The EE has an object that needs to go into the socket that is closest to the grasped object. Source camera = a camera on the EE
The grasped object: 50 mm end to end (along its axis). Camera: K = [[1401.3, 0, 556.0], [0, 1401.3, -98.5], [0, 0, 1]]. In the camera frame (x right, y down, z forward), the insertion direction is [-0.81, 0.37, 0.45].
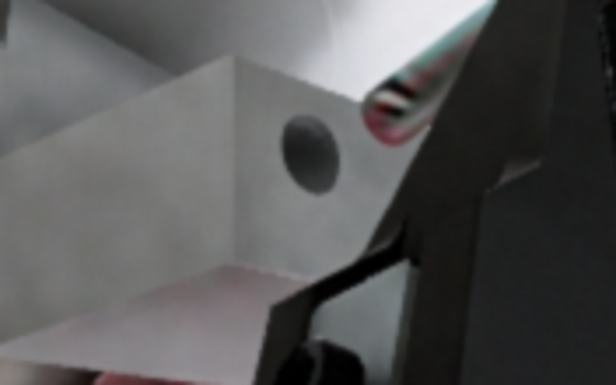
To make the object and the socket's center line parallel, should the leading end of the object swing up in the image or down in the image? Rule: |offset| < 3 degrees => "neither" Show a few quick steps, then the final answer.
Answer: Leading end at (380, 122)
10 mm back along its center line: (458, 66)
If it were straight, that would be at (470, 87)
The difference has a component of 23.0 px up in the image
At about 11.83 px/mm, that's 23.0 / 11.83 = 1.9 mm
Its tail end leans asin(1.9 / 10) = 11° that way, so its leading end points down in the image
=> Up
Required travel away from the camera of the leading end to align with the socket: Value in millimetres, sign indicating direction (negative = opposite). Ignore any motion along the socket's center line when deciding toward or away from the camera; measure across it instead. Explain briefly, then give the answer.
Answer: Leading end at (380, 122), socket at (311, 153)
Gap along the axis ≈ 5.5 mm
Pushed straight in, it lands at (334, 140)
Its miss has a component of 26.3 px away from the camera
Scale that way ≈ 7.3 px/mm
Offset = 26.3 / 7.3 = 3.6 mm
=> -3.6
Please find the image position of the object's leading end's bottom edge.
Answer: (396, 150)
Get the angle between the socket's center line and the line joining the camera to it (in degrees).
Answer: 50 degrees
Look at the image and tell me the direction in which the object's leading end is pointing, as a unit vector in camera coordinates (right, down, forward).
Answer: [-0.72, 0.54, 0.44]
